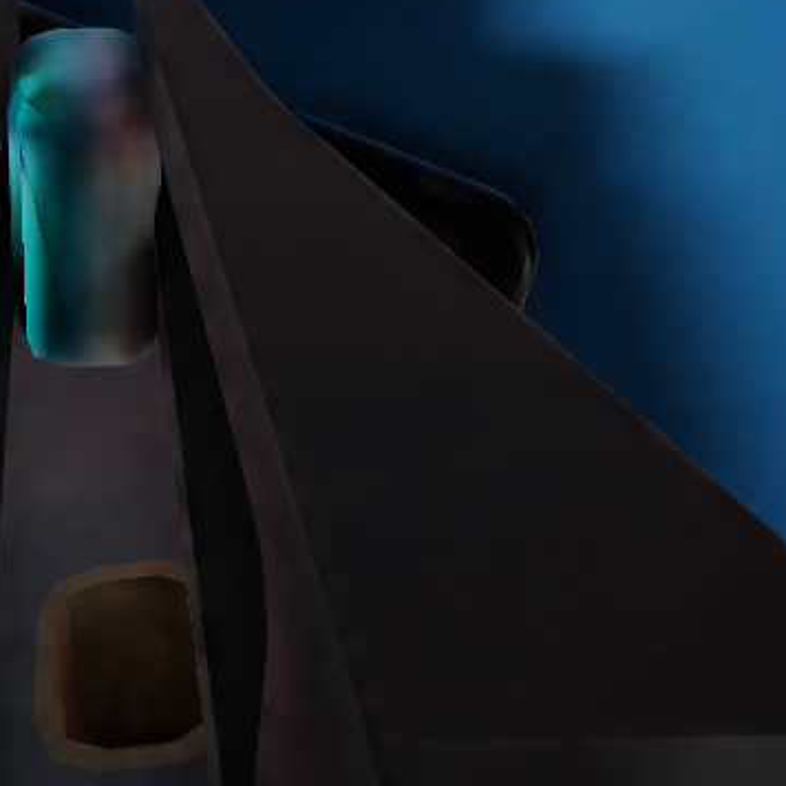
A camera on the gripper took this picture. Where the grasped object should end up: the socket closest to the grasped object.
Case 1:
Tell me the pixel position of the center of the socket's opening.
[129, 655]
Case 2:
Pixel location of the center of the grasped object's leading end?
[90, 323]
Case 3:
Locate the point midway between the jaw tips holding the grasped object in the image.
[74, 2]
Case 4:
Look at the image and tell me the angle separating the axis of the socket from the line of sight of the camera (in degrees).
46°
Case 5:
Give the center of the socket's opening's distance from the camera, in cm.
13.7 cm
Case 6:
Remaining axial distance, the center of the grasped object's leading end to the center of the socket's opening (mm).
32 mm
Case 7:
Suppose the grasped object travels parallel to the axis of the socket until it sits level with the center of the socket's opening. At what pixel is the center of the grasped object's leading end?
[131, 656]
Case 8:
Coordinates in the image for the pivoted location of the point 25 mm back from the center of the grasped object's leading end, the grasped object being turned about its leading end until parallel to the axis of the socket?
[59, 70]
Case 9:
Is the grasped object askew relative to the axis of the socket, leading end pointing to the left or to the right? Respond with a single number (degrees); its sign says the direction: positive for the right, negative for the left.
-5
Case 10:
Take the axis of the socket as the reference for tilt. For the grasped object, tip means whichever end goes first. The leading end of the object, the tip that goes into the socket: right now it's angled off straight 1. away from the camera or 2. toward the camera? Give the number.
1
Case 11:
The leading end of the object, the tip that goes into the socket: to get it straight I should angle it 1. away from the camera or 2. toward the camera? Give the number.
2
